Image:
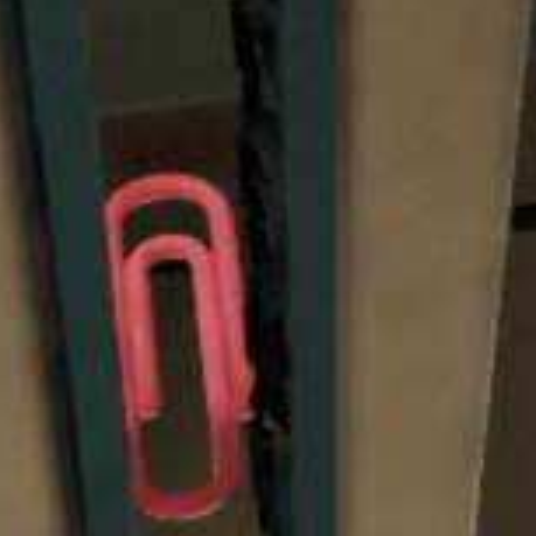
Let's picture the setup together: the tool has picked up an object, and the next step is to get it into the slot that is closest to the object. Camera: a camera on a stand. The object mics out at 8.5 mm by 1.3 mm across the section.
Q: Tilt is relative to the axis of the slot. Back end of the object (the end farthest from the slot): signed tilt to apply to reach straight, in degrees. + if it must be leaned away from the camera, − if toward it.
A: 4.2°

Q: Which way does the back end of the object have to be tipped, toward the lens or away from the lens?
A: Away from the lens

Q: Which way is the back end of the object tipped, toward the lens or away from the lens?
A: Toward the lens

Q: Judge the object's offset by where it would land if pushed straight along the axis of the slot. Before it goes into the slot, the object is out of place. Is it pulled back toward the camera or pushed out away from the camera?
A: Pulled back

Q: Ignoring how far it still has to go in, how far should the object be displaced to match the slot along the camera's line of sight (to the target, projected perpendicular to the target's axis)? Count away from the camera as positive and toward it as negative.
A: +8 mm

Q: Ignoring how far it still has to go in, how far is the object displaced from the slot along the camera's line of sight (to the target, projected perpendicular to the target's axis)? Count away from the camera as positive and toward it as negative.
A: -8 mm
